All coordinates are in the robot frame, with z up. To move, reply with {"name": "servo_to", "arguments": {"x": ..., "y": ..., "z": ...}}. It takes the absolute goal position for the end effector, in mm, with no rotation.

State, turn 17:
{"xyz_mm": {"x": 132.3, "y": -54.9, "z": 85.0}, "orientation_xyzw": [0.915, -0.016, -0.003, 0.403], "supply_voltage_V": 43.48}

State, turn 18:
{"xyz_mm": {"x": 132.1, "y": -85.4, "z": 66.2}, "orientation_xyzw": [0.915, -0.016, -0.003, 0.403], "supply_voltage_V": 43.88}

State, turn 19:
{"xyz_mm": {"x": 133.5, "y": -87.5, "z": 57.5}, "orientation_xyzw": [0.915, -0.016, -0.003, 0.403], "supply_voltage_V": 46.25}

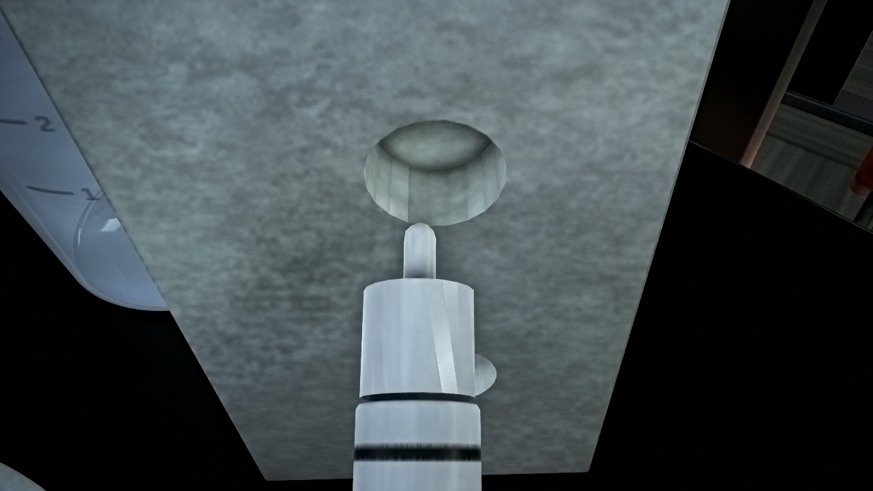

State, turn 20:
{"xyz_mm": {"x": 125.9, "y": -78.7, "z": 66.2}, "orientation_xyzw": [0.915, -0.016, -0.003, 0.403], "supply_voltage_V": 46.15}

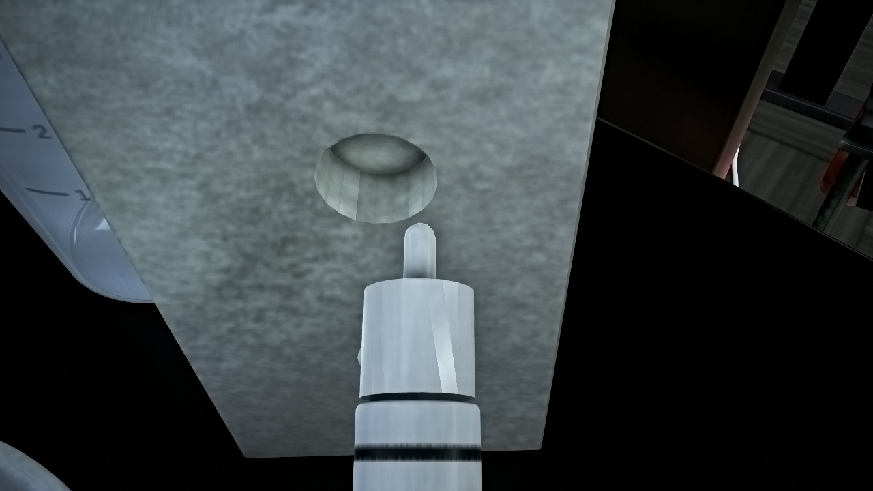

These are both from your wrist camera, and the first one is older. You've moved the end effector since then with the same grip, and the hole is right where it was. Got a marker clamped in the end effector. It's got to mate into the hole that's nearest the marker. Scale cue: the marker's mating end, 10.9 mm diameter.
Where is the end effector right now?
{"x": 125.9, "y": -78.7, "z": 66.2}

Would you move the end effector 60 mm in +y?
{"name": "servo_to", "arguments": {"x": 125.9, "y": -18.7, "z": 66.2}}
